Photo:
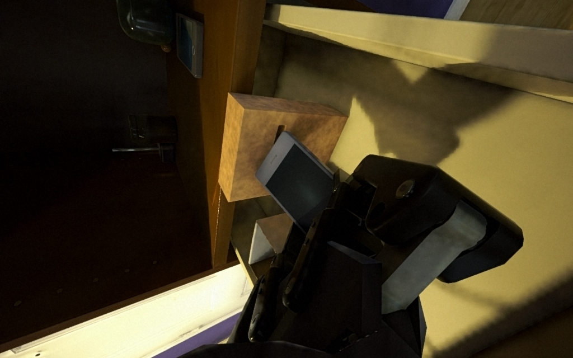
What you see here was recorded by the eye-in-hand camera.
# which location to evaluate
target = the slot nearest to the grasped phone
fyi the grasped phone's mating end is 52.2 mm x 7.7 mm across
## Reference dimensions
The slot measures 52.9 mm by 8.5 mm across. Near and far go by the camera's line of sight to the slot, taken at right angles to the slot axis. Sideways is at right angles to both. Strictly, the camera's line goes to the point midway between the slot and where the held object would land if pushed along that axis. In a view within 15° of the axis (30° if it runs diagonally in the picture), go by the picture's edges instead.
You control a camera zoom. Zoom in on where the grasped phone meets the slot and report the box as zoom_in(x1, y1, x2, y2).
zoom_in(230, 60, 370, 200)
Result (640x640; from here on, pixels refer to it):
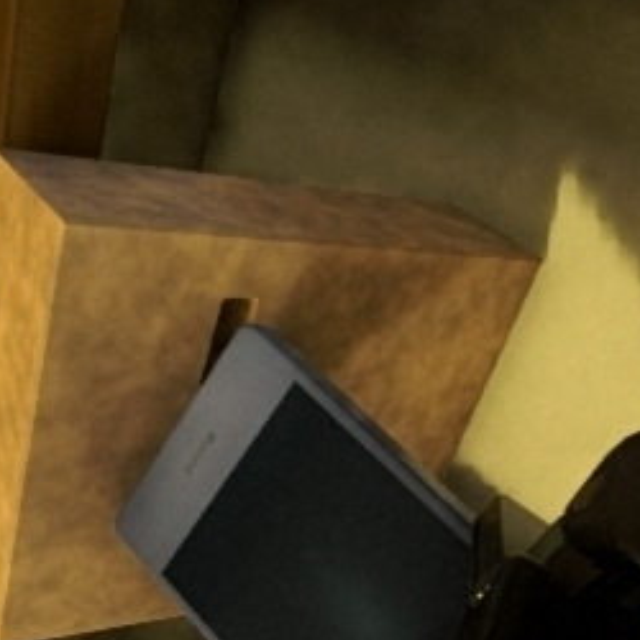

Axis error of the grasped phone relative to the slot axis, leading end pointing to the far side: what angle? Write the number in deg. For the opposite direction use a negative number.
-18

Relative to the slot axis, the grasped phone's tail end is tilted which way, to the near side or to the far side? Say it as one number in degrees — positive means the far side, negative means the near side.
+18

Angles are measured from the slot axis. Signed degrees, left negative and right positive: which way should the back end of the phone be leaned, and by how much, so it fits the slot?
-2°

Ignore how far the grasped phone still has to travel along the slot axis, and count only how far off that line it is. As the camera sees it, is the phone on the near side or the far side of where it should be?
the near side

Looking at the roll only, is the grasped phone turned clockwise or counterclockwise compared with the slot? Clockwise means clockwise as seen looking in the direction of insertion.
clockwise

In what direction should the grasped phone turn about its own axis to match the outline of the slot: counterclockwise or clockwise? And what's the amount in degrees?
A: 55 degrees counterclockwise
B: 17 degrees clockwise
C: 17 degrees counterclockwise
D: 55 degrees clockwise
C

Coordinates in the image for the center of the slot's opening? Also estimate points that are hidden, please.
(208, 418)

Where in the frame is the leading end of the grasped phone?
(183, 426)

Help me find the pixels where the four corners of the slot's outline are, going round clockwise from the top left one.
(222, 297), (259, 298), (196, 519), (163, 523)

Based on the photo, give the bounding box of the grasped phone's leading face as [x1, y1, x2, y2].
[108, 317, 265, 522]

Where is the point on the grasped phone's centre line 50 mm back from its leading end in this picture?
(357, 605)

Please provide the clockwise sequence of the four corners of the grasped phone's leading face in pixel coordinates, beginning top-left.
(243, 317), (265, 322), (132, 520), (108, 522)

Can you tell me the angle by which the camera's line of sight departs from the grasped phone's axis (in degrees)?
61 degrees

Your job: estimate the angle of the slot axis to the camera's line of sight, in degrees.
44 degrees

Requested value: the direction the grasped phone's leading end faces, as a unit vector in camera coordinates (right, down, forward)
[-0.64, -0.68, 0.35]

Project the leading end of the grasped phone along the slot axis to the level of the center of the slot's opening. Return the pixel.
(171, 411)

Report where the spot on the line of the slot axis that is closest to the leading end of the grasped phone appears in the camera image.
(221, 432)

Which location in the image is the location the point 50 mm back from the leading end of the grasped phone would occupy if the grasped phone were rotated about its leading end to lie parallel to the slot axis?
(324, 587)
